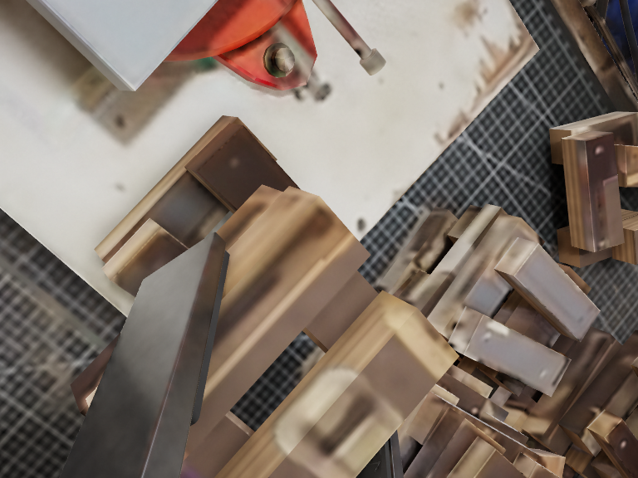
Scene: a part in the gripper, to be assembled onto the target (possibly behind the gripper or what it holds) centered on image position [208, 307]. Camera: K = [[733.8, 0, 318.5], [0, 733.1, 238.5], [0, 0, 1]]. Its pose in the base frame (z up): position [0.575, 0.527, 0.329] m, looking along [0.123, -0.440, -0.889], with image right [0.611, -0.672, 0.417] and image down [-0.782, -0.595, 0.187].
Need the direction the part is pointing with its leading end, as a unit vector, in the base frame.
[0.00, 0.02, -1.00]
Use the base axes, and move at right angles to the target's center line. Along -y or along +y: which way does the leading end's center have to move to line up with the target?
+y
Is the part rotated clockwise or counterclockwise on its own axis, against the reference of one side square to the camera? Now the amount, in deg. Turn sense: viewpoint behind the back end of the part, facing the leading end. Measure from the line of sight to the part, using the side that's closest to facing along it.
counterclockwise, 1°
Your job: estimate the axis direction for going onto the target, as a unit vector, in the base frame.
[0.00, 0.00, -1.00]
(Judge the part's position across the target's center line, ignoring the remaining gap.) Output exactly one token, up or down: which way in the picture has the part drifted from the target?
down
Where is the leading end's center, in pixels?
(245, 351)
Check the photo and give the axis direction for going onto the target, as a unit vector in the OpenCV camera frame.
[-0.42, -0.19, 0.89]
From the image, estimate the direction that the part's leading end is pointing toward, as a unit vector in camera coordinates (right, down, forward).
[-0.43, -0.20, 0.88]
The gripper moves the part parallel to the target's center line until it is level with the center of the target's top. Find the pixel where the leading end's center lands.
(209, 315)
